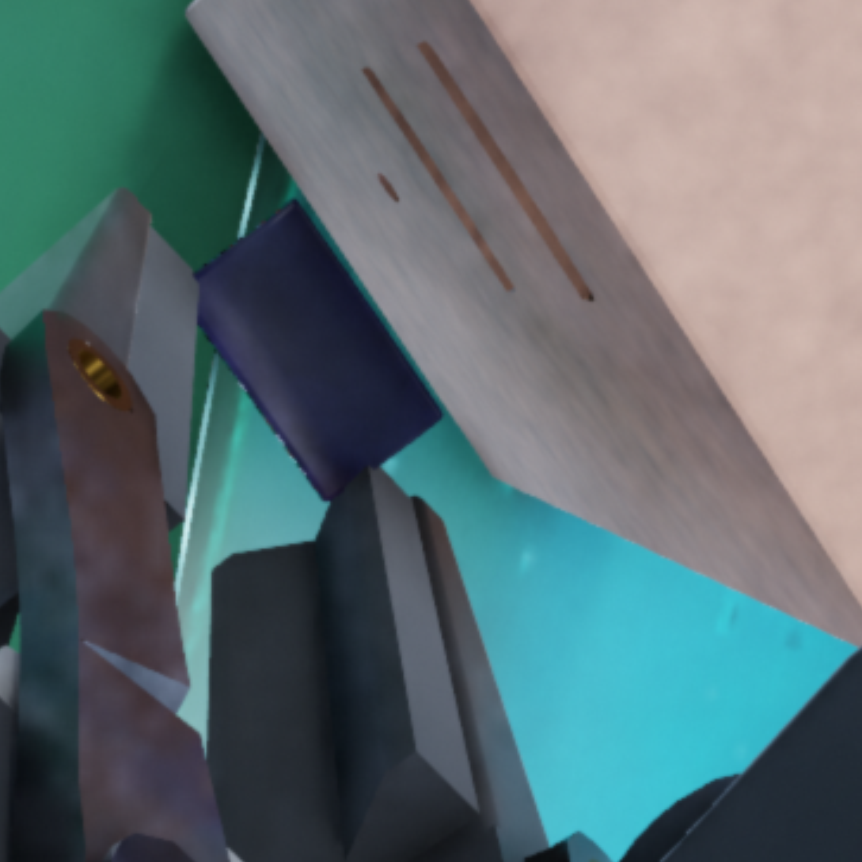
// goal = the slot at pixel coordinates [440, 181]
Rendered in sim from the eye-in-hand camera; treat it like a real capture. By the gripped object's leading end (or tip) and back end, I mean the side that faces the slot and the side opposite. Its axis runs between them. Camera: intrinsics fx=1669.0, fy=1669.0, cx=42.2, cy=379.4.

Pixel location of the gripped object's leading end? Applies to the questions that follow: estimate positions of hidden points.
(370, 308)

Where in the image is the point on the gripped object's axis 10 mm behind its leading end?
(291, 366)

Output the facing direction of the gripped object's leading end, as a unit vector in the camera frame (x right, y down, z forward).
[0.81, -0.59, -0.01]

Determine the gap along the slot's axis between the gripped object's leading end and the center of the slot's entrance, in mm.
15 mm

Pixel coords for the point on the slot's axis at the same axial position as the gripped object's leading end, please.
(322, 261)

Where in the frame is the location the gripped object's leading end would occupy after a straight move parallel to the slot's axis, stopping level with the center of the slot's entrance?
(494, 223)

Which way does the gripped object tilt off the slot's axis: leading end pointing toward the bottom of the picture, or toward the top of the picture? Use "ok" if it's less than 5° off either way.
ok

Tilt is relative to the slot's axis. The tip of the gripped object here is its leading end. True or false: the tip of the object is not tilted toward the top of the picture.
False

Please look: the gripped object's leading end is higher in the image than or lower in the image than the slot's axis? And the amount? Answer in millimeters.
lower, 7 mm

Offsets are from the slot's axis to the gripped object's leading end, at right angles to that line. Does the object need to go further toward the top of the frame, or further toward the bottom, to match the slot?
Further toward the top

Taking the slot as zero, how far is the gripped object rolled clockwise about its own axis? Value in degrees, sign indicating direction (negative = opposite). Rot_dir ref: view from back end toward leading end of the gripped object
5.4

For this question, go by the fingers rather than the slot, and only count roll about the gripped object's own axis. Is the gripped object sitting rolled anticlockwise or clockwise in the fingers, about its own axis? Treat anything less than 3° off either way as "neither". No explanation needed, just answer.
neither

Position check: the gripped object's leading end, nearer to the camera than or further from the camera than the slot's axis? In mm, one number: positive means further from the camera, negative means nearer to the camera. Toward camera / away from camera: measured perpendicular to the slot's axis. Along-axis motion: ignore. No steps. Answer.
-8

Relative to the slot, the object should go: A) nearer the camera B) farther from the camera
B

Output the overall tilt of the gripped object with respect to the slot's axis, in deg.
1.8°
